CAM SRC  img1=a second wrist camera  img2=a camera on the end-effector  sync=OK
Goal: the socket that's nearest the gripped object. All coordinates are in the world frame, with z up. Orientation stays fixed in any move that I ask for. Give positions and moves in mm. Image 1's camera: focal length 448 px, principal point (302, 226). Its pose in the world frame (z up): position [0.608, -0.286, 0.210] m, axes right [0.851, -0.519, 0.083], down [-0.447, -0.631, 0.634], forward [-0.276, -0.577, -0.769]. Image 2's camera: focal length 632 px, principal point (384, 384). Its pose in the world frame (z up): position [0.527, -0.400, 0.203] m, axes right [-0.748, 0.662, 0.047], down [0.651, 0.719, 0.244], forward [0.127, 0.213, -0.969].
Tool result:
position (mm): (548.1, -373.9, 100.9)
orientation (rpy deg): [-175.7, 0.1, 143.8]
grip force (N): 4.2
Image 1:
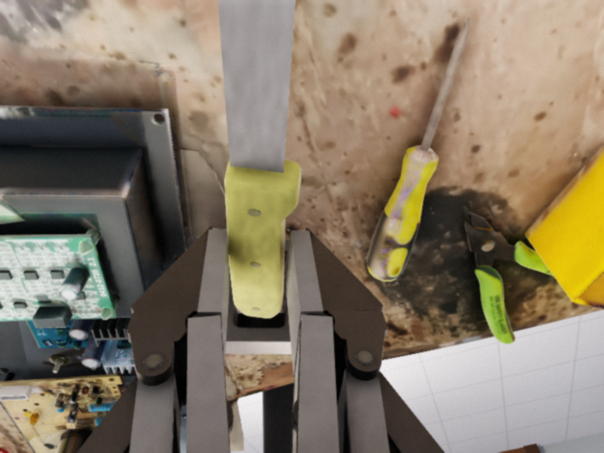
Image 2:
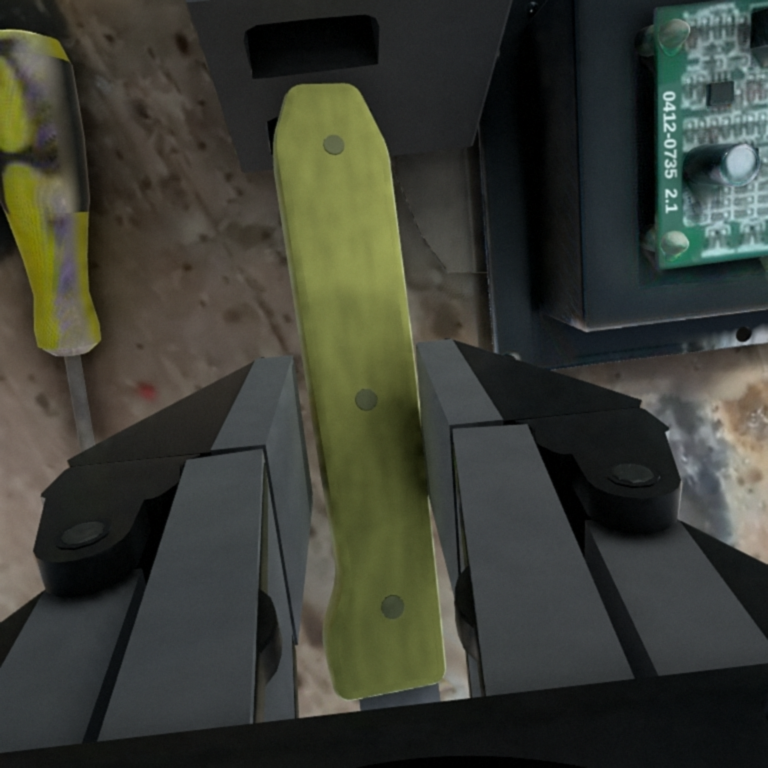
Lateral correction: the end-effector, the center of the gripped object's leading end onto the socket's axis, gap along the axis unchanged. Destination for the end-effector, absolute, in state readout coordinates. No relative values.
(548.3, -374.0, 100.8)
